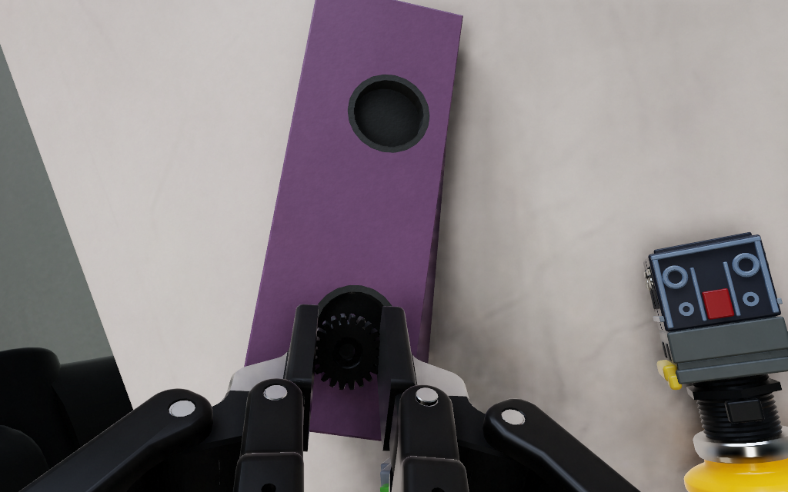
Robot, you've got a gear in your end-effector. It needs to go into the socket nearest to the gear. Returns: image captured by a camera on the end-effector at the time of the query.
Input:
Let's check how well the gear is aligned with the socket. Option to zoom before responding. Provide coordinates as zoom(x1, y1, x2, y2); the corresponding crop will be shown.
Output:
zoom(230, 282, 440, 492)
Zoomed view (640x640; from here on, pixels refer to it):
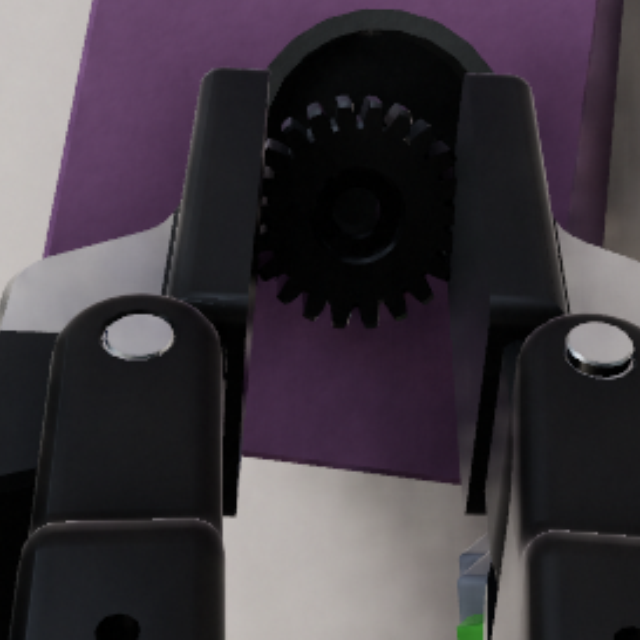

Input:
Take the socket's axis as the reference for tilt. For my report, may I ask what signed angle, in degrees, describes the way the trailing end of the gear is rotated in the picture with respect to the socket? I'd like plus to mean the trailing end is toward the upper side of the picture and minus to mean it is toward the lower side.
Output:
-6.5°

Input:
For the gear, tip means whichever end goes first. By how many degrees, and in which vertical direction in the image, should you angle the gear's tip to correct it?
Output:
6.5° down

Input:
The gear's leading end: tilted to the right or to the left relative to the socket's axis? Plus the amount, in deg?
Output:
2.6° right

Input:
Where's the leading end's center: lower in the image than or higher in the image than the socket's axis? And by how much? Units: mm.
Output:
6 mm lower
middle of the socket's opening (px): x=379, y=144
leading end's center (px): x=354, y=201
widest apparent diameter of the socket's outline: 234 px
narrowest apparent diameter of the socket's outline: 228 px
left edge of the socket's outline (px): x=263, y=143
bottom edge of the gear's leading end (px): x=352, y=309
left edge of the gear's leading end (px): x=246, y=200
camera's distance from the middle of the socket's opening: 19.2 cm

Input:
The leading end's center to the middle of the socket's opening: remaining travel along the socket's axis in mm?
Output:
Can't tell exactly when looking along the axis: about 0 to 21 mm. A side view would help.
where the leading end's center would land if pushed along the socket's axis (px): x=349, y=201
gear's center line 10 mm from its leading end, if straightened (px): x=362, y=201
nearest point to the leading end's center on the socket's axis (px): x=385, y=142
